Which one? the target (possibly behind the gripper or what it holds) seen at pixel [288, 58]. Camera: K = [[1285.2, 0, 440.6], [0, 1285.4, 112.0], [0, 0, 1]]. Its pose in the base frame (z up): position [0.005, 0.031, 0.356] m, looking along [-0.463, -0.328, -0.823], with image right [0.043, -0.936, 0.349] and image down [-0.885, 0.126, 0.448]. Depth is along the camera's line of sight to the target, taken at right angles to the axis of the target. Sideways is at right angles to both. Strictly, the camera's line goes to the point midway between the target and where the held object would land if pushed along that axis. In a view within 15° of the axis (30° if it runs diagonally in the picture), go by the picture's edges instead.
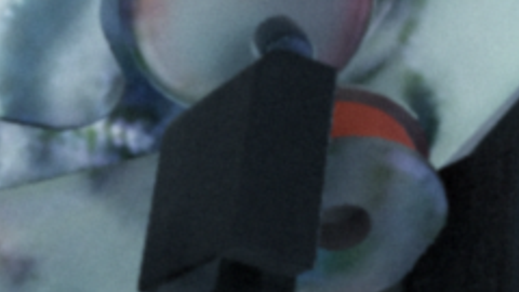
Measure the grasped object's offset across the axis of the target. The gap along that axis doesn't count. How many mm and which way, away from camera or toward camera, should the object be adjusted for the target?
9.7 mm toward the camera.
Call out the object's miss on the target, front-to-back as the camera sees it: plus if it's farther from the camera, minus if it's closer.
+9.7 mm
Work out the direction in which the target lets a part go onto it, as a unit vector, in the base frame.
[0.00, 0.00, -1.00]
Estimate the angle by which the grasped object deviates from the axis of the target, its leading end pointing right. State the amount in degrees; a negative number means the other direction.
11
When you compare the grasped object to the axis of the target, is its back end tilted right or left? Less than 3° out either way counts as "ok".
Left
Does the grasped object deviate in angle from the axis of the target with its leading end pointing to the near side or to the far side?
Near side
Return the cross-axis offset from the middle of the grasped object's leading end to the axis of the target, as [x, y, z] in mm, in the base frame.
[9.8, 2.1, 0.0]
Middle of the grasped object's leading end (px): (323, 166)
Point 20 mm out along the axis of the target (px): (346, 154)
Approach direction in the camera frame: [-0.35, -0.45, 0.82]
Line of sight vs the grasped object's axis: 42°
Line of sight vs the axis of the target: 29°
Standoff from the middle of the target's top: 5.2 mm
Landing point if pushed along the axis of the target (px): (309, 142)
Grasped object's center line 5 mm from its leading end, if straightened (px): (337, 191)
